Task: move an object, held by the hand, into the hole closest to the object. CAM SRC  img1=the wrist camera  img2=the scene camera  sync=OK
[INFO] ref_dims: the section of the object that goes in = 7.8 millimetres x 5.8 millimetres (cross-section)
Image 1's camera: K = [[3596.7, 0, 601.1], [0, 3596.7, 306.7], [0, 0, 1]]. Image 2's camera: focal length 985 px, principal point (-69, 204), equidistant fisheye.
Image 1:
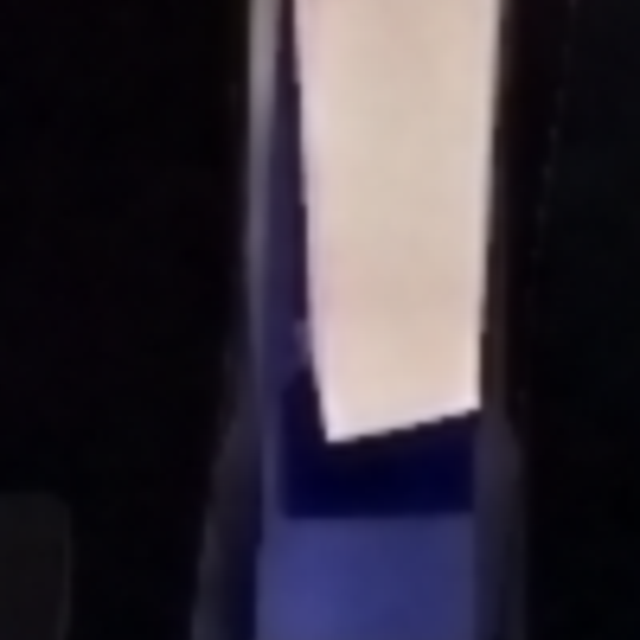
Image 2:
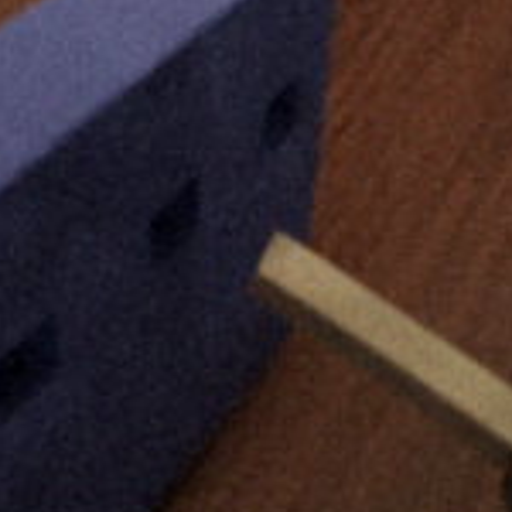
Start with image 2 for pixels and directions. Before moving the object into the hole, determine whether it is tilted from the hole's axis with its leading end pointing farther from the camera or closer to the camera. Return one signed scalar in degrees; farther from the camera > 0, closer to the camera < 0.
-9

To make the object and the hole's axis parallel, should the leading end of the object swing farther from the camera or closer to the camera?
farther

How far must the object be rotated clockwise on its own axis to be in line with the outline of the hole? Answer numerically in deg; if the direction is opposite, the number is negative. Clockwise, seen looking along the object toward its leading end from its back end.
8

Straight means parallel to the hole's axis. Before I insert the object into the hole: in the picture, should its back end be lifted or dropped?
Lifted

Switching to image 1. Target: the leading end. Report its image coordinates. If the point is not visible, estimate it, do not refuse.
(393, 381)

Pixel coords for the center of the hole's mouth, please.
(392, 417)

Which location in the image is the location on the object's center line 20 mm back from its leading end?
(389, 209)

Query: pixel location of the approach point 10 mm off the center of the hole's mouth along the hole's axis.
(392, 389)

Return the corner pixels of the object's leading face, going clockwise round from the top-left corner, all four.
(311, 341), (458, 319), (477, 422), (327, 445)

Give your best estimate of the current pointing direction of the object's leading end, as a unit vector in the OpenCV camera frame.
[-0.04, 0.40, 0.91]

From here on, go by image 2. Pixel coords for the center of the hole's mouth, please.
(175, 225)

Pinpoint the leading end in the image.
(258, 258)

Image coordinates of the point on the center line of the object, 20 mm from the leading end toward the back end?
(387, 342)

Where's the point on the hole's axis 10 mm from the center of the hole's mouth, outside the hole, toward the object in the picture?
(240, 251)

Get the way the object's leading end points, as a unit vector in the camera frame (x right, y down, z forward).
[-0.74, -0.51, 0.44]

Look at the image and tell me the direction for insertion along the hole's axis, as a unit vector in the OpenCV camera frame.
[-0.73, -0.33, 0.60]

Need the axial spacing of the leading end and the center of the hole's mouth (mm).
12.8

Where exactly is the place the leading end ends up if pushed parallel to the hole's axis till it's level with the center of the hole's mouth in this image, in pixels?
(175, 225)

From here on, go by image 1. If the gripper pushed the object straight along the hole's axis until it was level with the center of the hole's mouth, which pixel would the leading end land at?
(394, 418)
